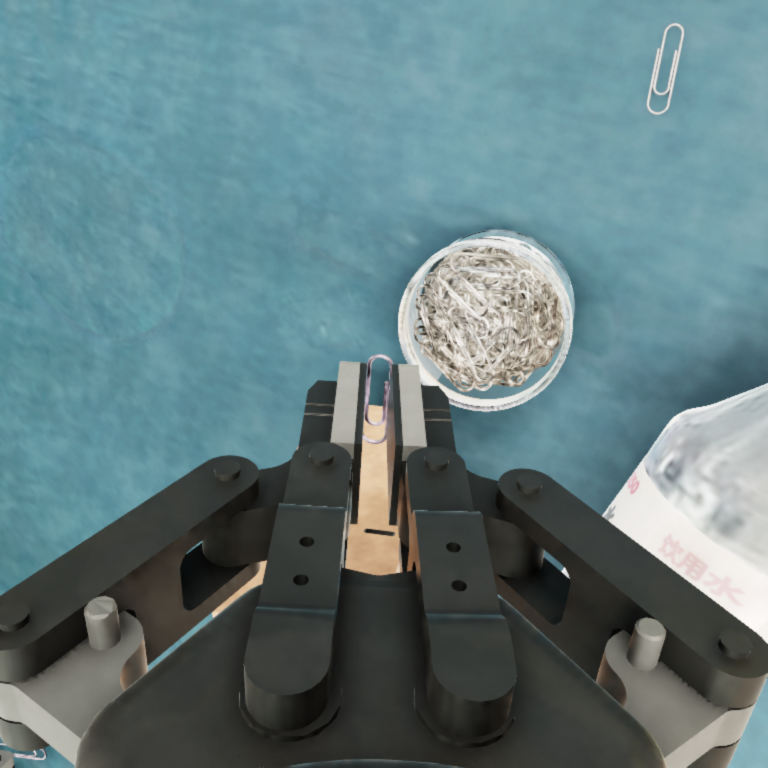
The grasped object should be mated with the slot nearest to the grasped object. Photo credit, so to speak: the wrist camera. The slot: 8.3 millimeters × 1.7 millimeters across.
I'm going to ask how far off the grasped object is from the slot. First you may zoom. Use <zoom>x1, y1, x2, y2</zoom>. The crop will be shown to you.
<zoom>240, 320, 550, 630</zoom>
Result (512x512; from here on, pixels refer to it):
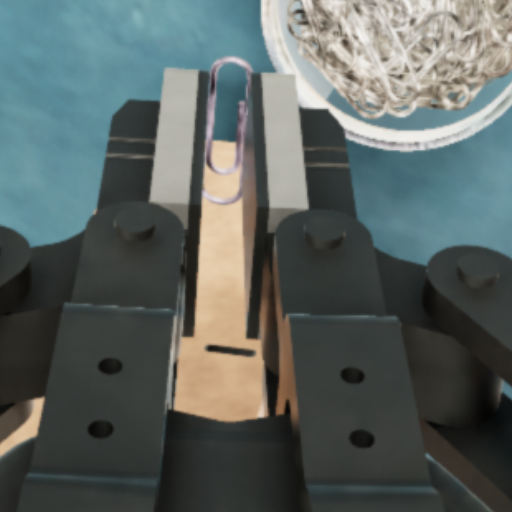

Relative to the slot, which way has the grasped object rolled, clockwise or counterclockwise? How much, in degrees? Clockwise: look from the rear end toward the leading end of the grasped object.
5° counterclockwise

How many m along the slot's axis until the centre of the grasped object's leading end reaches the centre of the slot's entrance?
0.0344 m

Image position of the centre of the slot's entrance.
[230, 350]

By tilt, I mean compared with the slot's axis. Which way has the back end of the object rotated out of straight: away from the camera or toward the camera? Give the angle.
Toward the camera, 5°

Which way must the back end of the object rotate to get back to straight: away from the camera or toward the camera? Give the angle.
Away from the camera, 5°

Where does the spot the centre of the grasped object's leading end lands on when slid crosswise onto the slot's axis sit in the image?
[220, 192]

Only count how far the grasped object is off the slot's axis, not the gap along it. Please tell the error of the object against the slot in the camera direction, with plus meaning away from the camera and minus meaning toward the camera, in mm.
-3.2 mm

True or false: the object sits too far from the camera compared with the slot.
False

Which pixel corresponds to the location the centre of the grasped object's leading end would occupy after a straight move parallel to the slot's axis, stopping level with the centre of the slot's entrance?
[229, 363]

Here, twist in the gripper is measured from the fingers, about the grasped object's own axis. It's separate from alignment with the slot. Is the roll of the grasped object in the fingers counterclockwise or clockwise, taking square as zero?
clockwise

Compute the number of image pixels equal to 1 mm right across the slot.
5.7

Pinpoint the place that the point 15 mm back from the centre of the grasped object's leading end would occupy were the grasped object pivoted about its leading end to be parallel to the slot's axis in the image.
[215, 125]

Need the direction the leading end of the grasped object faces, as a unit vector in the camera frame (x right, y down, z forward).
[-0.06, 0.79, 0.61]

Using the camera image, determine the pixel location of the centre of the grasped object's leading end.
[220, 203]
